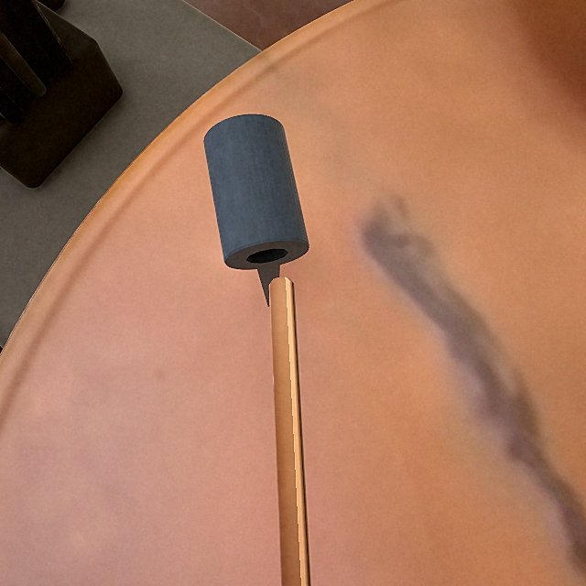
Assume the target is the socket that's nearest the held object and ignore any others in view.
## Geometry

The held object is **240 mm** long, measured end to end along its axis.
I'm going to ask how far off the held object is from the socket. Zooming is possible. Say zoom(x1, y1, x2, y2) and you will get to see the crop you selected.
zoom(180, 210, 380, 410)
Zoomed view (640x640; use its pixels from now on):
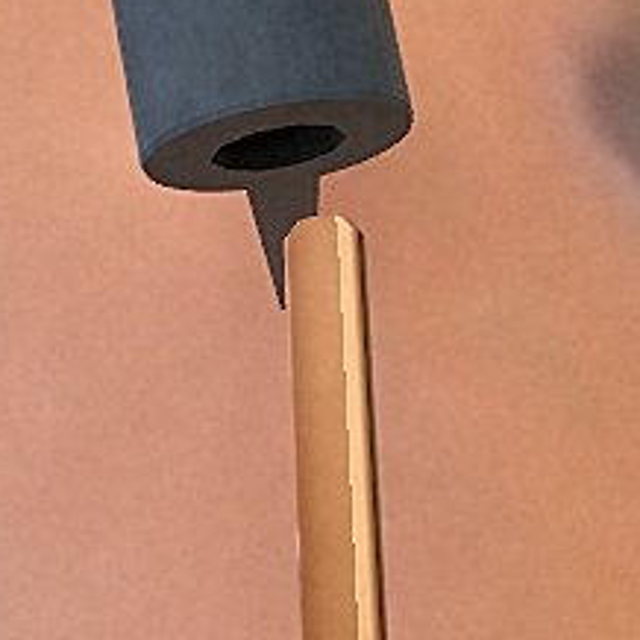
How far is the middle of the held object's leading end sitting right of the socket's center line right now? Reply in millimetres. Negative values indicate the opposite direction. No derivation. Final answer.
+2.1
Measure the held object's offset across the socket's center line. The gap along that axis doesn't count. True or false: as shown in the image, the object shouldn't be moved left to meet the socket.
False
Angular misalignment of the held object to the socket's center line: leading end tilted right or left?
Right
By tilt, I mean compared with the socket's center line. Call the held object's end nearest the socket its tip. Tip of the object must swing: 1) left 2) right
1
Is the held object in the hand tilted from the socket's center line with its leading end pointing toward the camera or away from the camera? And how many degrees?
Away, 7°
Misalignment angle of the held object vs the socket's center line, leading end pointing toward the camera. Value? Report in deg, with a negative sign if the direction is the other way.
-7
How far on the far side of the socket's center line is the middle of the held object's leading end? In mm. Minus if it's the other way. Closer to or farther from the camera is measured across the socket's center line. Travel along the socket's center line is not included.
-6.8
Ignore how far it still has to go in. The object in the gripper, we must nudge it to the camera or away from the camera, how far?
Away from the camera, 6.8 mm.
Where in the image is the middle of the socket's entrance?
(279, 148)
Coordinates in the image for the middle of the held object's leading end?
(324, 226)
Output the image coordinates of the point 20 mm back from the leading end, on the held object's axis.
(337, 507)
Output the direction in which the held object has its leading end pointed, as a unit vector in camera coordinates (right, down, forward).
[-0.05, -0.95, 0.32]
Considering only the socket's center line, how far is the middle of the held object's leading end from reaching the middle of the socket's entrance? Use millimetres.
8.3 mm
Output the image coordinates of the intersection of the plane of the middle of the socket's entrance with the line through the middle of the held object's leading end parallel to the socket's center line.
(302, 116)
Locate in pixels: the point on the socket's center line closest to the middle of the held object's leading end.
(299, 252)
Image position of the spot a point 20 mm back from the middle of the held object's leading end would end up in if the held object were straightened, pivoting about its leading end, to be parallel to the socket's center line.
(379, 505)
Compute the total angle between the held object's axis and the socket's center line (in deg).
10°
